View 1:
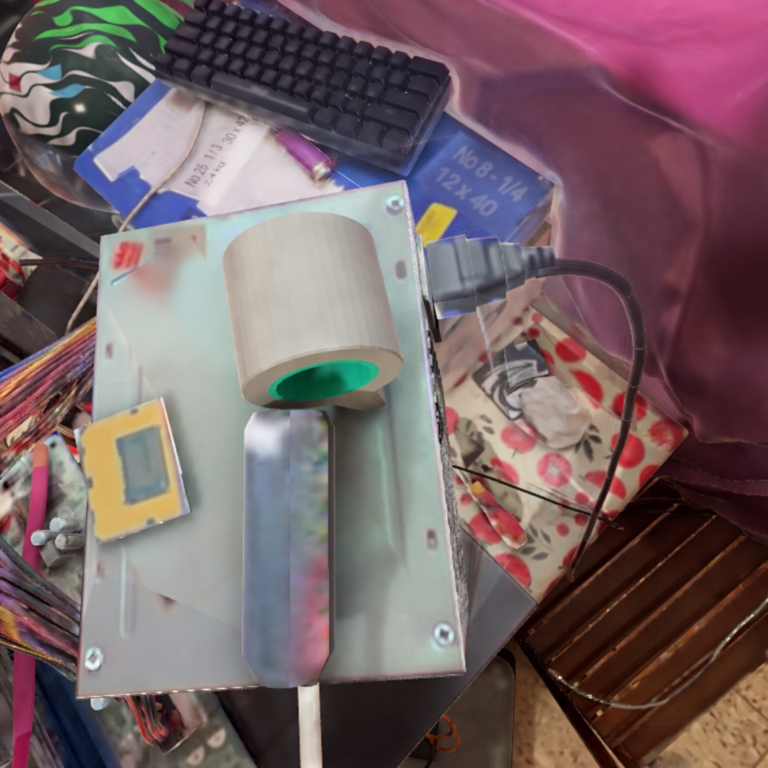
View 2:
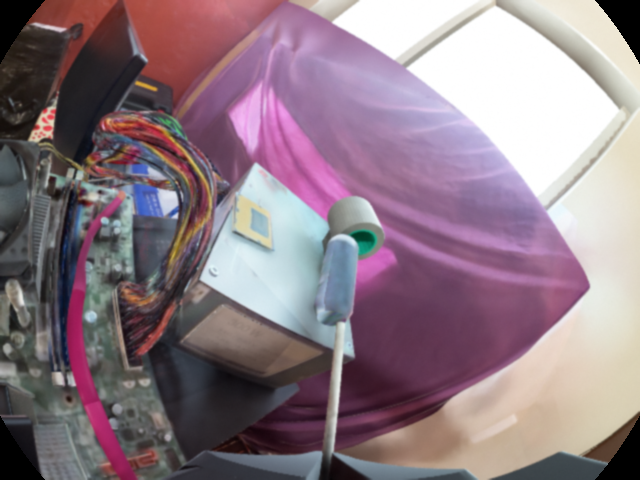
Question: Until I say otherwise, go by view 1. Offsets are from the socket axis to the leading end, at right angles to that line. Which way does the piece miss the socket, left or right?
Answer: left

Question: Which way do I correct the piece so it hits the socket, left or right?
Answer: right

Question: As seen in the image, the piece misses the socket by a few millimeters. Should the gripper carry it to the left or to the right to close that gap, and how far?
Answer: To the right, 9 mm

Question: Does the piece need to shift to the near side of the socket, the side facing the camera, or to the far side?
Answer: near

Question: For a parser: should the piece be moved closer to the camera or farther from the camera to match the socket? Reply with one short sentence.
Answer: It should be moved closer to the camera.

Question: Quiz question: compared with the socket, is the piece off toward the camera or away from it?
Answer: Away from it

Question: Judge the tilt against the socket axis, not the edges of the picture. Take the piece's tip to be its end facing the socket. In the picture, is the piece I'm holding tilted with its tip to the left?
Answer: No

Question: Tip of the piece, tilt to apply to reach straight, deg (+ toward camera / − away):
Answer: -13°
